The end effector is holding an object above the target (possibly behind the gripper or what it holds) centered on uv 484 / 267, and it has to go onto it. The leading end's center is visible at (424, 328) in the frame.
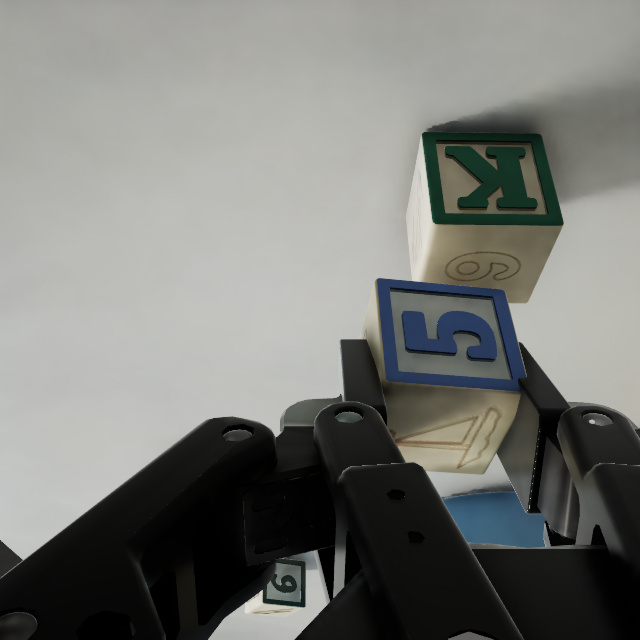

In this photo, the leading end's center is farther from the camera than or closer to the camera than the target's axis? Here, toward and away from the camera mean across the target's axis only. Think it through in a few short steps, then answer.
Leading end at (424, 328), target at (484, 267)
Gap along the axis ≈ 12.8 mm
Pushed straight on, it lands at (419, 285)
Its miss has a component of 8.5 px farther from the camera
Scale that way ≈ 2.45 px/mm
Offset = 8.5 / 2.45 = 3.5 mm
So: farther
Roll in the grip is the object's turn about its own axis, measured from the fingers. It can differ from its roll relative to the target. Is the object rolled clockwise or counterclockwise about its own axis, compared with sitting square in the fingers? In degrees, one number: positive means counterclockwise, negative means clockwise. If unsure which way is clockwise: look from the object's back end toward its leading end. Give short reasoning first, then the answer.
Across its leading end, its midline runs from (362, 323) to (485, 334)
Square in the fingers, that would run from (361, 328) to (486, 329)
So it's rolled about 6° clockwise
So: -6
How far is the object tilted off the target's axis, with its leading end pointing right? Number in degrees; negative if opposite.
-2
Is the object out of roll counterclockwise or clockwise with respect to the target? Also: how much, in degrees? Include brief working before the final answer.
Across its leading end, its midline runs from (362, 323) to (485, 334)
Matched to the target, that would run from (361, 328) to (486, 329)
So it's rolled about 6° clockwise
So: 6° clockwise
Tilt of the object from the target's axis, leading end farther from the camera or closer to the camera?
farther
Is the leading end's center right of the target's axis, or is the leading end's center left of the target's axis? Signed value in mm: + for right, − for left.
-15.8
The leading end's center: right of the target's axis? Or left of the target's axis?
left
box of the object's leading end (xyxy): [350, 276, 505, 374]
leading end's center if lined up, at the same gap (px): (491, 311)
